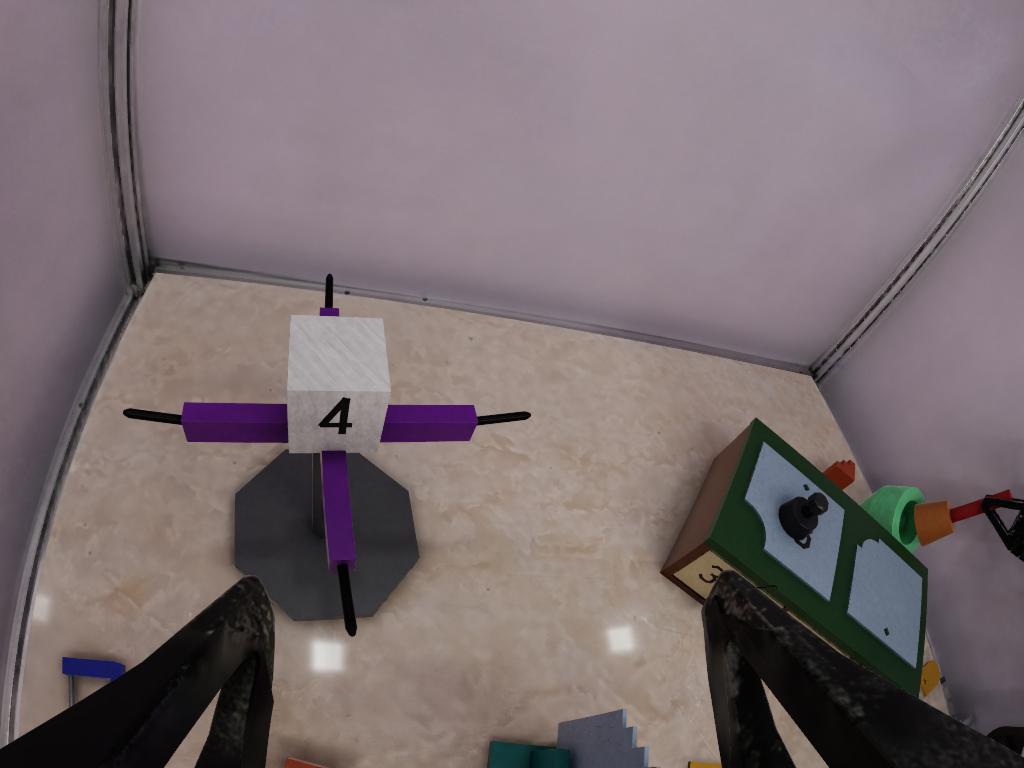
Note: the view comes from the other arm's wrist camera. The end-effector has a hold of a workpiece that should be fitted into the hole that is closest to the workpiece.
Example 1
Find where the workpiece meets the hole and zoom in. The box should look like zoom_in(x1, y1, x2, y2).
zoom_in(854, 470, 1024, 640)
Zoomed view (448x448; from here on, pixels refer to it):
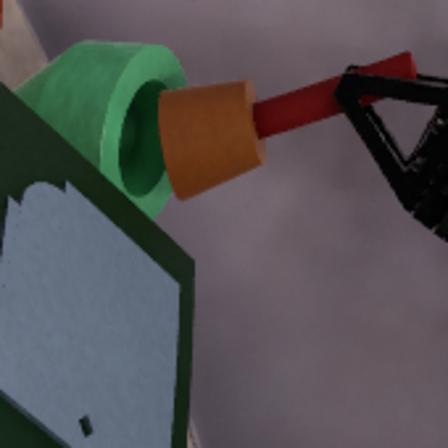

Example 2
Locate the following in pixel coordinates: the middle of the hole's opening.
[147, 138]

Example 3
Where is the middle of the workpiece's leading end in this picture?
[173, 146]

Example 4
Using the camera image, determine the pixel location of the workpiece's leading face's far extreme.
[186, 152]

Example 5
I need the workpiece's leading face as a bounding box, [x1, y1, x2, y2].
[158, 90, 188, 202]

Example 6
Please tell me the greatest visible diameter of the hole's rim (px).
119 px

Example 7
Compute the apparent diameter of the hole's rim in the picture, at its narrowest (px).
53 px

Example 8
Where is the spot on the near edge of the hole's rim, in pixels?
[120, 135]

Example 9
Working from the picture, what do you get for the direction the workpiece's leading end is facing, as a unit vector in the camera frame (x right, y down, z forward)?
[-0.54, 0.36, 0.76]

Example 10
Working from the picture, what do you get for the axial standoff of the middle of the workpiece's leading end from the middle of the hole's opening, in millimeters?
22.6 mm

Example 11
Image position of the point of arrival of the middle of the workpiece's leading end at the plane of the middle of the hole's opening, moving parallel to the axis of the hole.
[141, 142]

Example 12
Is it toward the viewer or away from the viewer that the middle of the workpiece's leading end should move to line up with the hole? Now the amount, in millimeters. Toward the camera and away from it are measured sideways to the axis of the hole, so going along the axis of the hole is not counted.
Hard to tell from this view: probably between 1.0 mm away and 15.0 mm away. I'd look again from closer, or from another side.

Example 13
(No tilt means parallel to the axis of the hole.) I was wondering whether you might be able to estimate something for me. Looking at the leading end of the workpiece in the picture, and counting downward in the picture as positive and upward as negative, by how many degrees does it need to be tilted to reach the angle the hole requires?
-20°

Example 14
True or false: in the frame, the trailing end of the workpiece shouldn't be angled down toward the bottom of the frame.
False

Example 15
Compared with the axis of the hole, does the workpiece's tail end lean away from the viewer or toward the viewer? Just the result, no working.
away

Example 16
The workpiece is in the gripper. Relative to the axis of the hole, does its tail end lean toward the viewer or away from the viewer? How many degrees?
away, 15°
